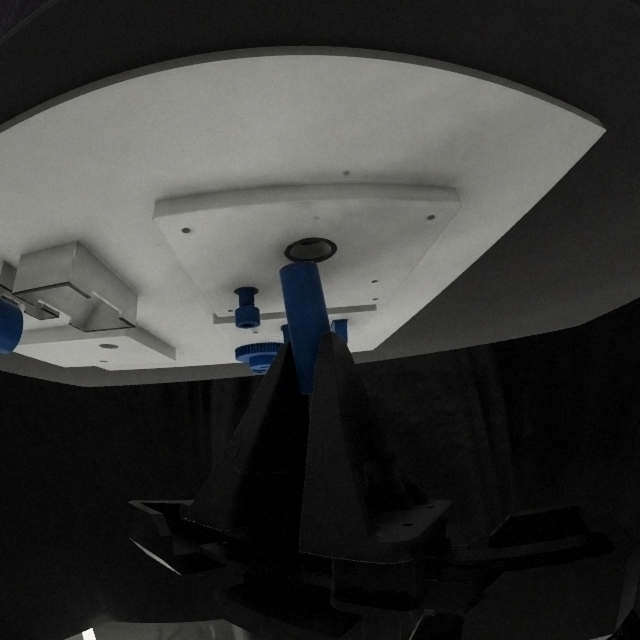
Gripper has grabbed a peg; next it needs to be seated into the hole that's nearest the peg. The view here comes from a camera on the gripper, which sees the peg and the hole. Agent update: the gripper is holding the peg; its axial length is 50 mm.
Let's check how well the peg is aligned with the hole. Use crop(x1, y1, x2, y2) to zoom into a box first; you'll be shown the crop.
crop(200, 190, 410, 400)
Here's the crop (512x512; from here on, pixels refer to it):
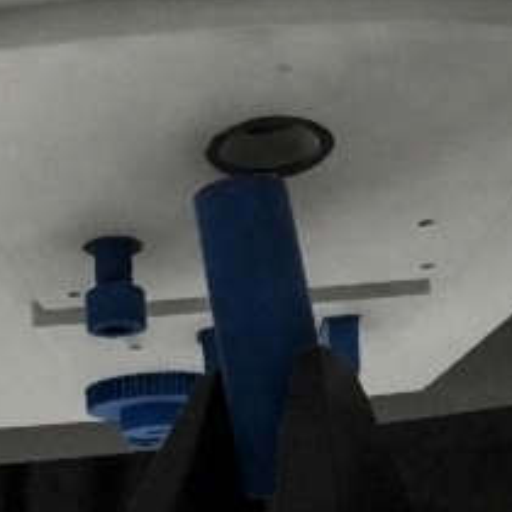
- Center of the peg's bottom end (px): [239, 190]
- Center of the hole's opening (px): [269, 149]
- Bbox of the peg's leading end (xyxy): [192, 171, 286, 207]
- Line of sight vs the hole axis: 61°
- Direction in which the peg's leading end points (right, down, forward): [-0.18, -0.97, 0.17]
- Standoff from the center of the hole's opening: 7.1 mm
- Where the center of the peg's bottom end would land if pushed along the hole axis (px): [236, 153]
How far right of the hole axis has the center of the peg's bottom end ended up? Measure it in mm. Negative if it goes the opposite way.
-5.8
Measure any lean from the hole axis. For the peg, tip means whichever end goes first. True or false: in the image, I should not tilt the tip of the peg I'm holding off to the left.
True
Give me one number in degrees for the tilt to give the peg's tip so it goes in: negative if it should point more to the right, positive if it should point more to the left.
-4°
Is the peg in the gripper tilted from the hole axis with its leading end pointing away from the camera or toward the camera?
Toward
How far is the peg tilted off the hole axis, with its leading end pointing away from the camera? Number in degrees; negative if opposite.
-6
